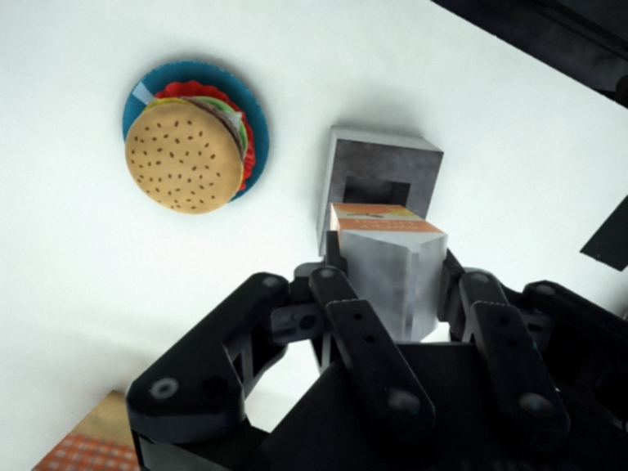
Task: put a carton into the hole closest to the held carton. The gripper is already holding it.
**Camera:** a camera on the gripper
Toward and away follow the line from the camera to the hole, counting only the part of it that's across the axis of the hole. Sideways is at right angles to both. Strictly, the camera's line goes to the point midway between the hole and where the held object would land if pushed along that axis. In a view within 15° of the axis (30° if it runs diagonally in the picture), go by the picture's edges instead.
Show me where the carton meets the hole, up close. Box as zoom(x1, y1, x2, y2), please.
zoom(180, 131, 520, 471)
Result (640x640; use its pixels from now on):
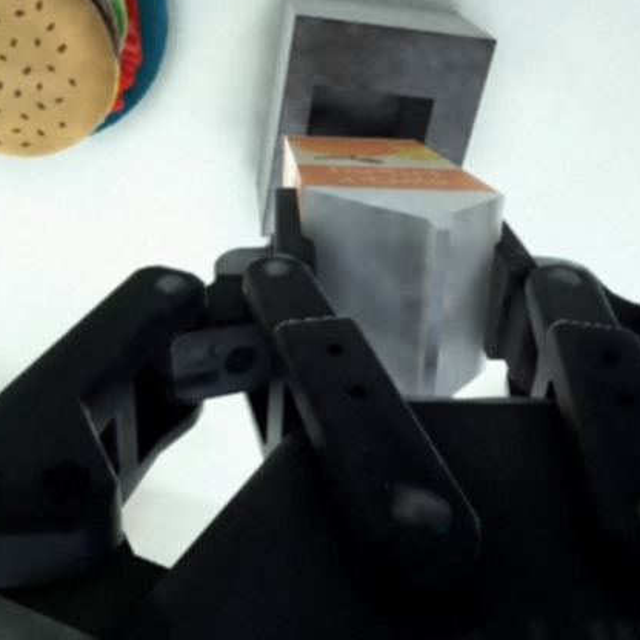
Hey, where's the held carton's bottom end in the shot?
(346, 198)
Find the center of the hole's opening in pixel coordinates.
(363, 146)
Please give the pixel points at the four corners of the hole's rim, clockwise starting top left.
(314, 84), (435, 99), (409, 203), (295, 191)
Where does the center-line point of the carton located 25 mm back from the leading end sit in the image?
(359, 217)
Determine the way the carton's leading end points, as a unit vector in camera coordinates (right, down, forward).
[0.00, -0.21, 0.98]
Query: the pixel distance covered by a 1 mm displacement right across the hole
3.0
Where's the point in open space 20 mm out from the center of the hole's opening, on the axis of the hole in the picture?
(374, 169)
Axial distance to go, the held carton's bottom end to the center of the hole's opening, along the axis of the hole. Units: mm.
32.7 mm
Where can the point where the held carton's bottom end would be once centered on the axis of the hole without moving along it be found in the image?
(382, 186)
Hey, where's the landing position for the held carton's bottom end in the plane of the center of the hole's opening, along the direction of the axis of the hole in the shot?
(332, 156)
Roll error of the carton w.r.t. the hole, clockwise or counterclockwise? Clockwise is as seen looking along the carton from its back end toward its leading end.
Counterclockwise
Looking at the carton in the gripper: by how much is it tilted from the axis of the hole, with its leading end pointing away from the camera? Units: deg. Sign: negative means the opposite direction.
13
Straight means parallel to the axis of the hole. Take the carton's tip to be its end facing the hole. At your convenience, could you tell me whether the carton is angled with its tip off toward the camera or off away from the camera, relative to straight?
Away
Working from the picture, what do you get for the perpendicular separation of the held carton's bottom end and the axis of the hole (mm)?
11.3 mm
